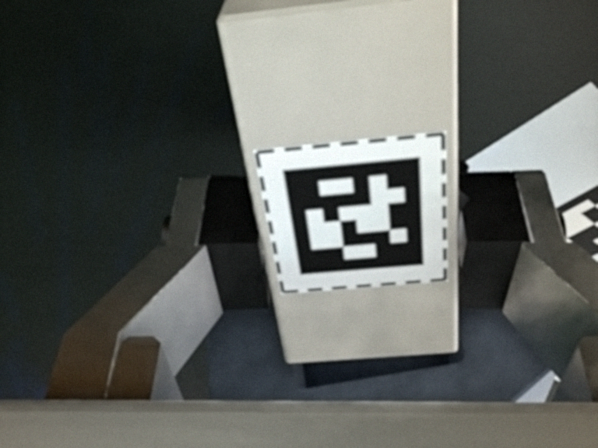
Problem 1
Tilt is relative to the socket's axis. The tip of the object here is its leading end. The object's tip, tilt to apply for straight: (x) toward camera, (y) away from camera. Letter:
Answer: y
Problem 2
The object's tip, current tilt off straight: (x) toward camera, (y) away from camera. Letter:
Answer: x
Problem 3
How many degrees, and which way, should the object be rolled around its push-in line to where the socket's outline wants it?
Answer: 6° counterclockwise.
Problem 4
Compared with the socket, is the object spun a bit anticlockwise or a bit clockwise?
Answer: clockwise
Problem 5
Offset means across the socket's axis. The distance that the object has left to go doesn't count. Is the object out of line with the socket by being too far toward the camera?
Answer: Yes
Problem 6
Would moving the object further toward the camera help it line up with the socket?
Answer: No
